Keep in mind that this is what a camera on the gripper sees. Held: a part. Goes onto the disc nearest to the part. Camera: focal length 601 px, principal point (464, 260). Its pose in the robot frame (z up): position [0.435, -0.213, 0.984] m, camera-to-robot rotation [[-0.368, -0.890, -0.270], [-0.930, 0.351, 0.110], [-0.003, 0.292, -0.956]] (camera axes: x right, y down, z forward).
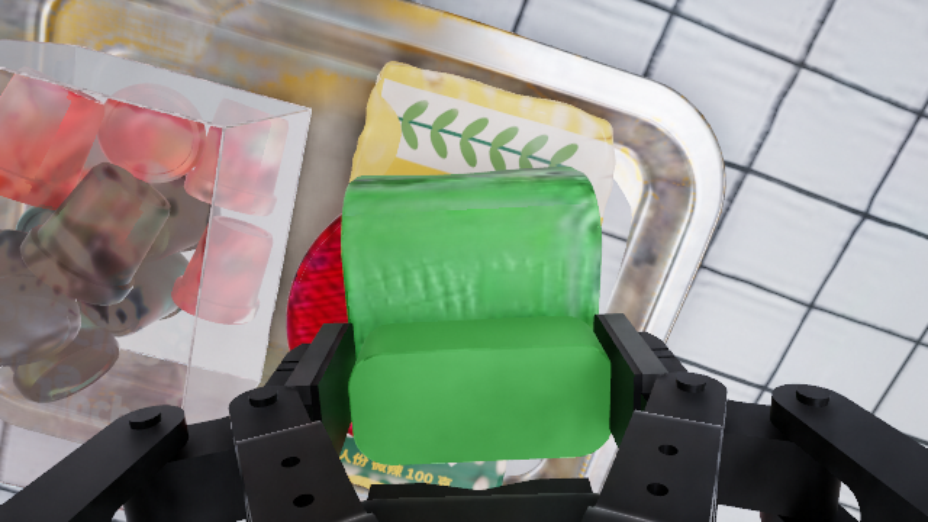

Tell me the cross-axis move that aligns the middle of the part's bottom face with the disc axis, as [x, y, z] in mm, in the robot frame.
[-16.3, 17.0, 0.0]

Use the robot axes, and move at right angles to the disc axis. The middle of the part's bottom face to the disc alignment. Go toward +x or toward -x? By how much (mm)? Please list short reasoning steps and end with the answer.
Move to the right ≈ -8.5 mm, along [-0.42, -0.91, 0.00]
Move further from the camera ≈ 22.0 mm, along [-0.91, 0.42, 0.00]
x: -8.5 × -0.42 + 22.0 × -0.91 = -16.4 mm
Answer: -x, 16.4 mm

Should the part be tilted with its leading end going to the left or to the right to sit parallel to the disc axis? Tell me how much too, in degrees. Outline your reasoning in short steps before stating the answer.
Leading end at (468, 274)
50 mm back along its center line: (471, 335)
If it were straight, that would be at (469, 343)
The difference has a component of 1.7 px to the right
At about 4.4 px/mm, that's 1.7 / 4.4 = 0.4 mm
Its back end leans asin(0.4 / 50) = 0° that way
Answer: 0 deg

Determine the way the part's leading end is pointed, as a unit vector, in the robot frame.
[-0.03, 0.02, -1.00]

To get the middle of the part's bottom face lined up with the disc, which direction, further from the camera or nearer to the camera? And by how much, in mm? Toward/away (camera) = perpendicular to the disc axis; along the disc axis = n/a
Further, 22.0 mm

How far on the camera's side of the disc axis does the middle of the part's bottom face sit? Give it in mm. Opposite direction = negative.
22.0

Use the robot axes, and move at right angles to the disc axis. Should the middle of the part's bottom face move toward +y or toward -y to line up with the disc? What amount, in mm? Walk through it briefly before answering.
Move to the right ≈ -8.5 mm, along [-0.42, -0.91, 0.00]
Move further from the camera ≈ 22.0 mm, along [-0.91, 0.42, 0.00]
y: -8.5 × -0.91 + 22.0 × 0.42 = 17.0 mm
Answer: +y, 17.0 mm

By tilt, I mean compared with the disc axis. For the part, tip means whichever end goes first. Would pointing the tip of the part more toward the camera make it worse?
No

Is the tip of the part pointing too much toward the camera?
No
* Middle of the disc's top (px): (437, 334)
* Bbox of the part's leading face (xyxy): [354, 165, 573, 373]
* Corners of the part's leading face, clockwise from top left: (354, 175), (573, 165), (572, 364), (372, 373)
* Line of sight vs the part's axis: 16 deg
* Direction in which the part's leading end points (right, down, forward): [-0.01, -0.26, 0.97]
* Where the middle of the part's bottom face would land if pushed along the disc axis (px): (468, 271)
